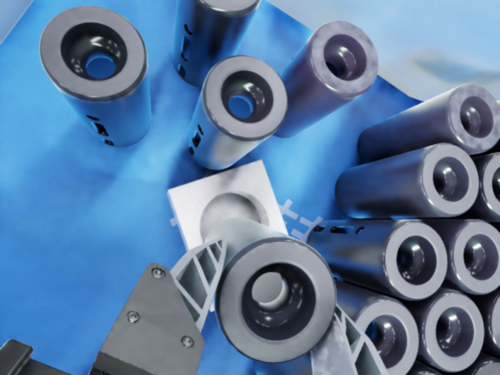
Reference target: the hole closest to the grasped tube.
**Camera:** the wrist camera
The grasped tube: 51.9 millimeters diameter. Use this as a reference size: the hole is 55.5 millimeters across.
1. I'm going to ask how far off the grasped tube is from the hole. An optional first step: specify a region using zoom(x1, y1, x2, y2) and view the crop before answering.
zoom(170, 160, 370, 360)
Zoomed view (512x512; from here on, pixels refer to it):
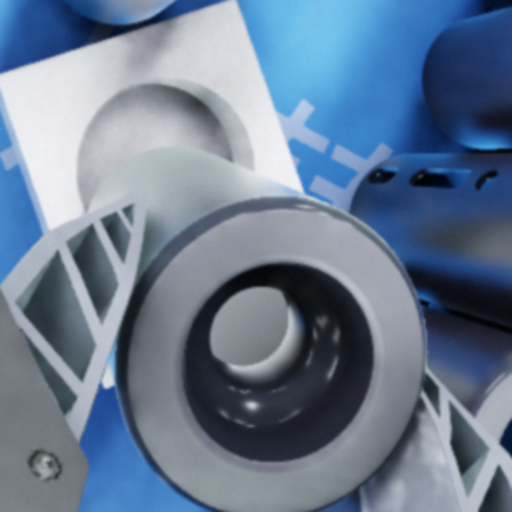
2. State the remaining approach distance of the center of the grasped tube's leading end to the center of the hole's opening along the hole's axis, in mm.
Hard to tell when looking along the axis: probably 0 to 25 mm. A look from the side would help.
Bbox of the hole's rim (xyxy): [76, 78, 254, 261]
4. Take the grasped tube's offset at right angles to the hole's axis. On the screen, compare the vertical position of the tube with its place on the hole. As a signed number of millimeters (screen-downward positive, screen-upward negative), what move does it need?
-19.0 mm
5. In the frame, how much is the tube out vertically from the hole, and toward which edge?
19.0 mm, toward the bottom edge
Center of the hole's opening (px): (168, 168)
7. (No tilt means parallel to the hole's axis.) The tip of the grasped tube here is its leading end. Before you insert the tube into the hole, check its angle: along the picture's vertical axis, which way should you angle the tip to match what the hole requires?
Down
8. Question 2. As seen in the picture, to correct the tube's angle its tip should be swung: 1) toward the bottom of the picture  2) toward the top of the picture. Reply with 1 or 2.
1
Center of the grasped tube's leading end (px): (173, 235)
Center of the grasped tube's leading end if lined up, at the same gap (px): (174, 169)
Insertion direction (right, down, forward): [-0.27, 0.10, 0.96]
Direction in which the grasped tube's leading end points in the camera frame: [-0.19, 0.01, 0.98]
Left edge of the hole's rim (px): (75, 169)
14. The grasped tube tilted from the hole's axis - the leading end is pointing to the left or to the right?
Right
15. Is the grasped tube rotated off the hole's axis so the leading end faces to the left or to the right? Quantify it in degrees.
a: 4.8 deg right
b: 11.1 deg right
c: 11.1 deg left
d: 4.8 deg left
a
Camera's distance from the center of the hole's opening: 25.3 cm
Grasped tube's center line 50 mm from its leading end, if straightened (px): (224, 254)
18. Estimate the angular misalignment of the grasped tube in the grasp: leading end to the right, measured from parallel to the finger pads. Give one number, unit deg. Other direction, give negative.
-0.5
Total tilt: 7.0 deg
